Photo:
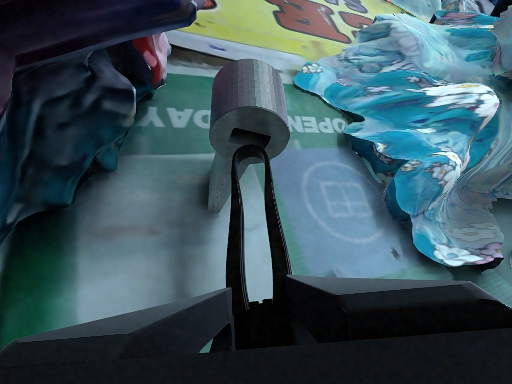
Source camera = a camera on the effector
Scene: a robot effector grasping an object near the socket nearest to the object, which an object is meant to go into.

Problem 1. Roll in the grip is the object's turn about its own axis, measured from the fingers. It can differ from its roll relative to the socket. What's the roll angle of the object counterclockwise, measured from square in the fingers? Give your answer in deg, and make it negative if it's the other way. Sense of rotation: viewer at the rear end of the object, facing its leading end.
0
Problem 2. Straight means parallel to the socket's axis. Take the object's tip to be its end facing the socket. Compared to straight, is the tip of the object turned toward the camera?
Yes
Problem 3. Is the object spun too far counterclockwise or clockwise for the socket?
Counterclockwise
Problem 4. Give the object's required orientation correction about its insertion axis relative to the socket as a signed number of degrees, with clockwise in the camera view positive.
25°
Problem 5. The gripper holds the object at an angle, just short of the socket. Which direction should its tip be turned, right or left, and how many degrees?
Right, 2 degrees
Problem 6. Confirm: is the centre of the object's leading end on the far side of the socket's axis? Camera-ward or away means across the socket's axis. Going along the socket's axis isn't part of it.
Yes
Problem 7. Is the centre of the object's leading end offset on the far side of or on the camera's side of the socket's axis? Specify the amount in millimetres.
Far side, 4.0 mm
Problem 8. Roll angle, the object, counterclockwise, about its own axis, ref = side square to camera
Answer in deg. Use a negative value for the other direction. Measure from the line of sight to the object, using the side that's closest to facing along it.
3
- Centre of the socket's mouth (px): [249, 139]
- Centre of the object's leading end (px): [249, 149]
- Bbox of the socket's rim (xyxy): [227, 127, 272, 149]
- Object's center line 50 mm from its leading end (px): [257, 249]
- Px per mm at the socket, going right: 2.1
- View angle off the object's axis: 50°
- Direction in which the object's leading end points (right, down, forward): [-0.07, -0.85, 0.53]
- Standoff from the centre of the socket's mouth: 2.9 mm
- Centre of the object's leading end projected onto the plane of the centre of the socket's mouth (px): [249, 145]
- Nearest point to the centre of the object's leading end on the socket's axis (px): [250, 143]
